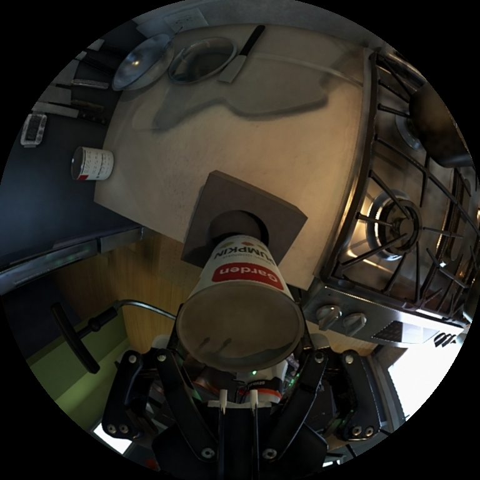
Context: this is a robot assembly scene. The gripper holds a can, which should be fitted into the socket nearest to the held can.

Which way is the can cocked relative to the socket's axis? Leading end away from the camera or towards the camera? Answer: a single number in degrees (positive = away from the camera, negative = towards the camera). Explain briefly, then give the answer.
Leading end at [241, 266]
50 mm back along its center line: [240, 287]
If it were straight, that would be at [240, 298]
The difference has a component of 9.5 px towards the camera
At about 0.77 px/mm, that's 9.5 / 0.77 = 12.3 mm
Its tail end leans asin(12.3 / 50) = 14° that way, so its leading end points away from the camera
Final answer: +14
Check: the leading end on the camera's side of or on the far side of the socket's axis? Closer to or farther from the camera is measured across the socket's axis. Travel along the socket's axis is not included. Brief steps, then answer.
Leading end at [241, 266], socket at [237, 240]
Gap along the axis ≈ 16.9 mm
Pushed straight in, it lands at [241, 258]
Its miss has a component of 17.3 px away from the camera
Scale that way ≈ 0.72 px/mm
Offset = 17.3 / 0.72 = 24.0 mm
Final answer: Far side
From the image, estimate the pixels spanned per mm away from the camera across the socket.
0.8
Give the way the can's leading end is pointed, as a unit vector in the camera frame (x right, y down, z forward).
[0.01, -0.23, 0.97]
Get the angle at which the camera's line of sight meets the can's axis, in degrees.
22
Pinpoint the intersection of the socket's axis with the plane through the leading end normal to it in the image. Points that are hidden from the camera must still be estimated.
[236, 248]
